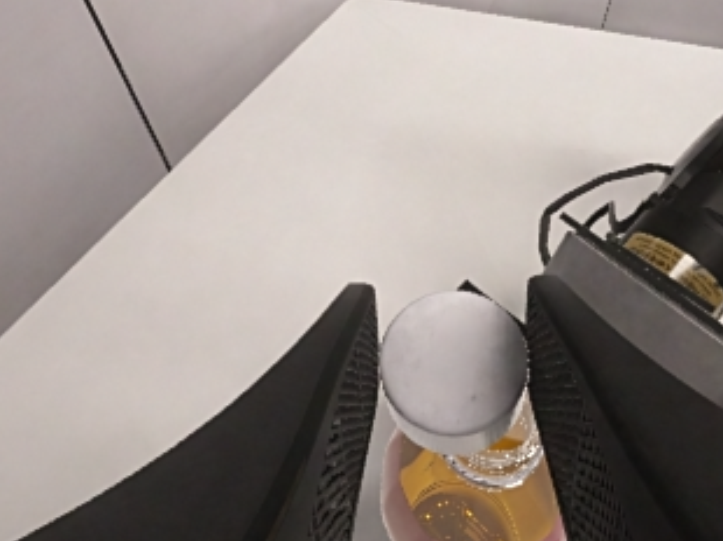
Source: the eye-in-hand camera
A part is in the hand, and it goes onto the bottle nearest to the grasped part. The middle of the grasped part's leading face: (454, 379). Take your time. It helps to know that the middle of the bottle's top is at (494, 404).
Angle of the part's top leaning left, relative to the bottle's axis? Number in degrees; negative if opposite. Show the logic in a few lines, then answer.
Bottom at (454, 379)
10 mm back along its center line: (452, 359)
If it were straight, that would be at (456, 357)
The difference has a component of 3.3 px left
At about 4.98 px/mm, that's 3.3 / 4.98 = 0.7 mm
Its top leans asin(0.7 / 10) = 4° that way, so its bottom points right
Final answer: +4

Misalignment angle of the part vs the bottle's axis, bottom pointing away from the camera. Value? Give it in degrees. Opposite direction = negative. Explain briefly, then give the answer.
Bottom at (454, 379)
10 mm back along its center line: (452, 359)
If it were straight, that would be at (456, 357)
The difference has a component of 2.0 px towards the camera
At about 4.67 px/mm, that's 2.0 / 4.67 = 0.4 mm
Its top leans asin(0.4 / 10) = 2° that way, so its bottom points away from the camera
Final answer: +2

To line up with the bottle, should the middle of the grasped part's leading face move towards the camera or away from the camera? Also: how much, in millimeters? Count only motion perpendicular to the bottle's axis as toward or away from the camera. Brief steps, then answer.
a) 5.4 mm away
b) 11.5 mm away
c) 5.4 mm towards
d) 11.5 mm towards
Bottom at (454, 379), bottle at (494, 404)
Gap along the axis ≈ 20.6 mm
Pushed straight on, it lands at (450, 416)
Its miss has a component of 21.9 px towards the camera
Scale that way ≈ 4.08 px/mm
Offset = 21.9 / 4.08 = 5.4 mm
Final answer: a

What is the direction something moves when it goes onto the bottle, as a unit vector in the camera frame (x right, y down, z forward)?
[-0.01, 0.71, 0.70]

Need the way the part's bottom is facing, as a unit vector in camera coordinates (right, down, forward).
[0.07, 0.69, 0.72]

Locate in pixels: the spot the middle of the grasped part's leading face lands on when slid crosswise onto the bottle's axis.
(503, 367)

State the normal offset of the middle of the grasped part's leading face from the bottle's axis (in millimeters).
11.4 mm
